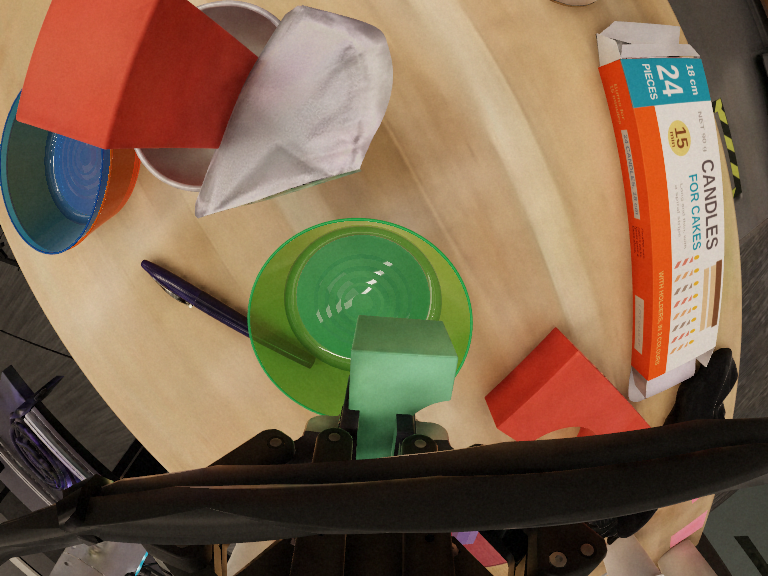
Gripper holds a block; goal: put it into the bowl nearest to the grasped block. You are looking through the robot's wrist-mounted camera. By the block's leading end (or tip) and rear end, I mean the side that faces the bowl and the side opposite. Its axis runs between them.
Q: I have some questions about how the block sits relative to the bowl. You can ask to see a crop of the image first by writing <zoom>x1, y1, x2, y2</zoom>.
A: <zoom>210, 90, 680, 560</zoom>
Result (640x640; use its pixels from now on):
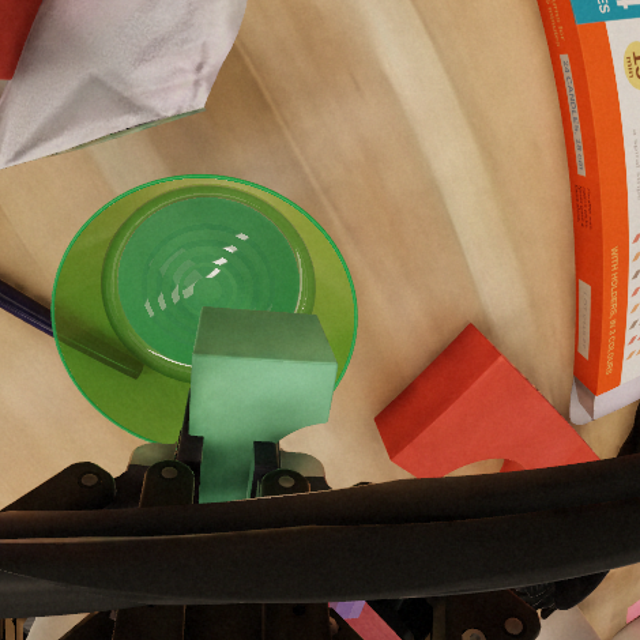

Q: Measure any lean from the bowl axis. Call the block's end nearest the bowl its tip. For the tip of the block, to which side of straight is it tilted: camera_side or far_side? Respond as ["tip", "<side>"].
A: ["tip", "far_side"]

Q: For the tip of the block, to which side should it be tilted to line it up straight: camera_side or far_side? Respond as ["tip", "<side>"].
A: ["tip", "camera_side"]

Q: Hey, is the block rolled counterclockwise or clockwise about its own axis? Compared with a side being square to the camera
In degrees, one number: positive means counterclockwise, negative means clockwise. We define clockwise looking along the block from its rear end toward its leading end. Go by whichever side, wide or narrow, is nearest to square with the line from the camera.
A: -7

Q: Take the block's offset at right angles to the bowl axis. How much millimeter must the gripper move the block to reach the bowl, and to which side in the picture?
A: 18.3 mm to the left

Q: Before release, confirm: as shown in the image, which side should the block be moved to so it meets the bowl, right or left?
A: Left

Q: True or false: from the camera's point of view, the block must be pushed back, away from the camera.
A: False

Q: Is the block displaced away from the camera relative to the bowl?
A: Yes

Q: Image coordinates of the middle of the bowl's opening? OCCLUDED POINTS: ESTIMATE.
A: [201, 332]

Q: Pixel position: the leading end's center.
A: [250, 408]

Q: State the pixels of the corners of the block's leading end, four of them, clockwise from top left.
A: [201, 305], [317, 313], [289, 490], [192, 485]

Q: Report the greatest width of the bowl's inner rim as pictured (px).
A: 301

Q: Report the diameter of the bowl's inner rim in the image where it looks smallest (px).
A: 270

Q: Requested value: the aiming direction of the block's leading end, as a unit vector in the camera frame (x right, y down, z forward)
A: [0.00, -0.27, 0.96]

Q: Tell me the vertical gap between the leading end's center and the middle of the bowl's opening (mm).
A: 25.0

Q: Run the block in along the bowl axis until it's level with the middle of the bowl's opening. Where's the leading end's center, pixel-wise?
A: [248, 372]

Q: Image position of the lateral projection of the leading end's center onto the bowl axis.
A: [197, 366]
